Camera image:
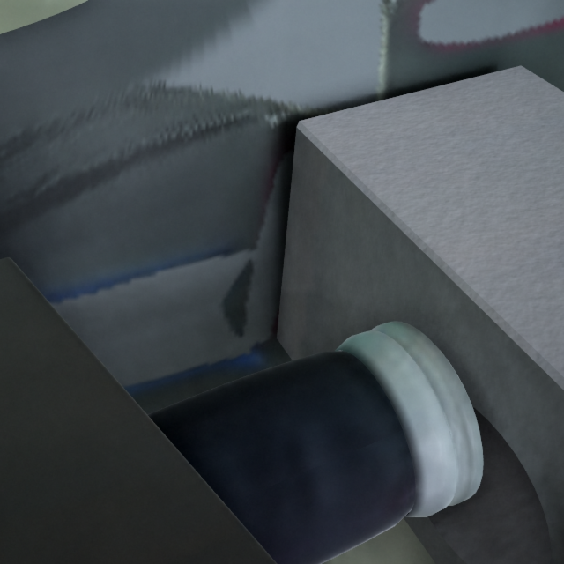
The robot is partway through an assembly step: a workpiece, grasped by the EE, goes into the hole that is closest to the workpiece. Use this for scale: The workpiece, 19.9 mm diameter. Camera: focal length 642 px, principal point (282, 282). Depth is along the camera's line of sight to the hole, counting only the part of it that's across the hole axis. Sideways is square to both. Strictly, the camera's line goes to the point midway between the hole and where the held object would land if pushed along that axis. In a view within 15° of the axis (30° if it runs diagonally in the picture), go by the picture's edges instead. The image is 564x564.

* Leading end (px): (425, 407)
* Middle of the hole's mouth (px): (463, 485)
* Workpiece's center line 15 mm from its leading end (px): (301, 458)
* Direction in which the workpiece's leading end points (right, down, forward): [0.91, -0.28, 0.32]
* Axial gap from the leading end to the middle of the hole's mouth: 1.4 mm
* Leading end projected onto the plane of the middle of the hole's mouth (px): (435, 402)
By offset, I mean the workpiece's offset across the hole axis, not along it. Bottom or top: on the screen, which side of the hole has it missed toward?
top
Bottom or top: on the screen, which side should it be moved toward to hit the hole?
bottom
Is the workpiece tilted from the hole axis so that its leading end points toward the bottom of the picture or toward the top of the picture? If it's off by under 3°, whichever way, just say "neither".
Down
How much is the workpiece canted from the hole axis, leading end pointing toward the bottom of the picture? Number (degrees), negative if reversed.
+3.8
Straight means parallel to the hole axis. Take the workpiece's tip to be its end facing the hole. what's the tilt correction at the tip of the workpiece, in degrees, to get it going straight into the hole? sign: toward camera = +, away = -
-3.0°
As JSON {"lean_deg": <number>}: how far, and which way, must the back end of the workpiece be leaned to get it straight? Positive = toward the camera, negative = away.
{"lean_deg": 3.0}
